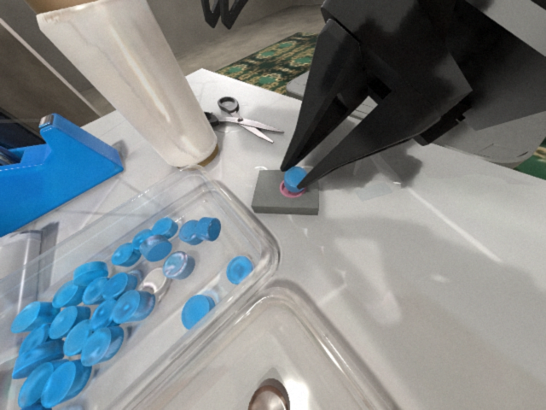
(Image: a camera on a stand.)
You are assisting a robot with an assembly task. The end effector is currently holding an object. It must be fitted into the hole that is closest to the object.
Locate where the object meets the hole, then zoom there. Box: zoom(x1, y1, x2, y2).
zoom(250, 130, 350, 230)
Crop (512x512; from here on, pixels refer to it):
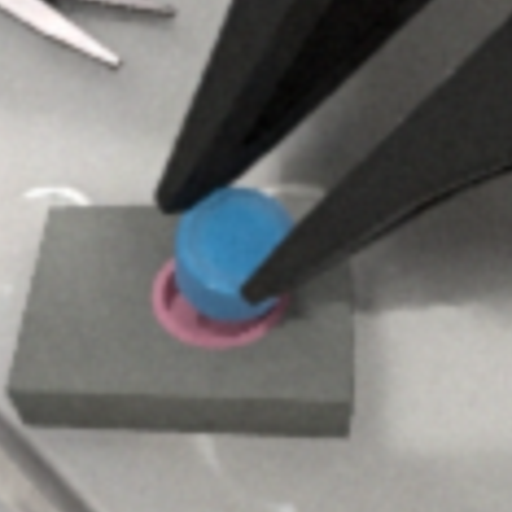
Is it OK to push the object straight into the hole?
No. Swing the object's top 8° left and 14° away from the camera, pivoting on its leading end. Shift the object 2 mm left and 2 mm toward the camera. Then push it straight in.
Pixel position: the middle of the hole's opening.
(220, 291)
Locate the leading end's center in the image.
(229, 271)
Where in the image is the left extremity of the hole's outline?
(162, 296)
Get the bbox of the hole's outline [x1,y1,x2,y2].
[162, 248, 279, 338]
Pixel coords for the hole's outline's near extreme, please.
(223, 338)
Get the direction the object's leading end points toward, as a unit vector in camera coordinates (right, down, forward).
[0.01, 0.32, 0.95]
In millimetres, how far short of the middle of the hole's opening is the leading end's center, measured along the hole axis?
3 mm
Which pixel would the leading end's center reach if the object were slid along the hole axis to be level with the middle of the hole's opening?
(230, 282)
